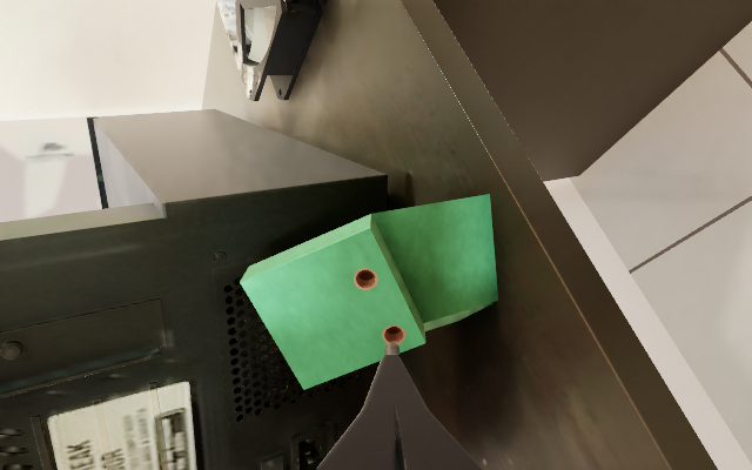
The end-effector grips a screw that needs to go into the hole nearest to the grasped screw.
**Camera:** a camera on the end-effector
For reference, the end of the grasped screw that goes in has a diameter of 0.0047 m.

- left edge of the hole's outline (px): (384, 335)
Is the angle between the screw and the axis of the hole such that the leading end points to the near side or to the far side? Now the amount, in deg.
Can't tell exactly from this view: probably between 17.0 deg to the near side and 20.0 deg to the far side. I'd look again from closer, or from another side.
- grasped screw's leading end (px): (391, 347)
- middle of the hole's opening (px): (393, 335)
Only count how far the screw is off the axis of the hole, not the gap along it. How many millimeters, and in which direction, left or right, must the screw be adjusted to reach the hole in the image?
1 mm, right
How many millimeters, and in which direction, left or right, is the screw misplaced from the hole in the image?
1 mm, left
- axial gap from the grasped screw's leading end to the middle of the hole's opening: 17 mm
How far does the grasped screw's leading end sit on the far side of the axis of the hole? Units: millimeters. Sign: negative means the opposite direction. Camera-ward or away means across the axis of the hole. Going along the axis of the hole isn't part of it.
-6
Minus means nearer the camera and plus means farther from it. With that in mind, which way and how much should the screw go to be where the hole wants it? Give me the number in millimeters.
+6 mm
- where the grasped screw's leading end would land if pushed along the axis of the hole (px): (390, 320)
